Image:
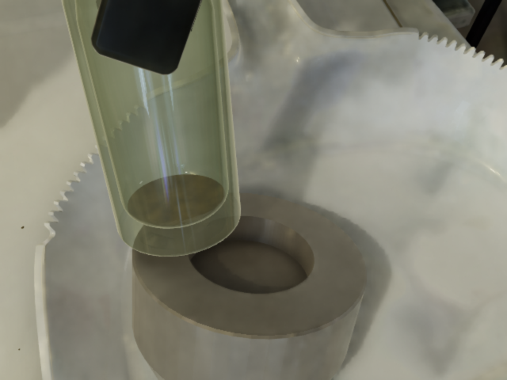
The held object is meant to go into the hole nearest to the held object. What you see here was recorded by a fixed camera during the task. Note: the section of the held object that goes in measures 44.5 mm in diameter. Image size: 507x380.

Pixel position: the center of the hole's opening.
(251, 250)

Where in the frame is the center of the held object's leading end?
(180, 220)

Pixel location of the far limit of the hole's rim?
(250, 216)

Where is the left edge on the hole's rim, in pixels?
(187, 245)

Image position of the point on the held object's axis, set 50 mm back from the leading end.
(158, 89)

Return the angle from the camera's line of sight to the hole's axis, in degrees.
54°

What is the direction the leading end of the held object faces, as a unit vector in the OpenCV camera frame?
[0.06, 0.85, 0.52]

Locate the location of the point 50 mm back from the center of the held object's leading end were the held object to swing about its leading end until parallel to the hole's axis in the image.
(187, 88)

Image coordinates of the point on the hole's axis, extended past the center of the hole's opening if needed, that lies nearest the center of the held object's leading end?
(252, 239)

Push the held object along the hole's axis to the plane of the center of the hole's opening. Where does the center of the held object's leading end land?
(179, 231)

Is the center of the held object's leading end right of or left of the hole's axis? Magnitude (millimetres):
Left, 26.5 mm

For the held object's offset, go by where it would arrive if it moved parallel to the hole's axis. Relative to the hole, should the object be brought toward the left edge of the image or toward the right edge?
It should be brought toward the right edge.

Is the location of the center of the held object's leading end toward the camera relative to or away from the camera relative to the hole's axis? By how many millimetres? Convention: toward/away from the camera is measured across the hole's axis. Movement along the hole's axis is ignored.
Away, 8.1 mm

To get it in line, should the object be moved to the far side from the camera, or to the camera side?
To the camera side, 8.1 mm.

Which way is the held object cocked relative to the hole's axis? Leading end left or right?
Right

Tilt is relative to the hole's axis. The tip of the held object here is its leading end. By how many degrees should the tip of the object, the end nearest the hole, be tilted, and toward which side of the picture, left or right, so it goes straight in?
10° to the left

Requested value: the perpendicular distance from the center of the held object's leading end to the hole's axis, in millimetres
27.7 mm
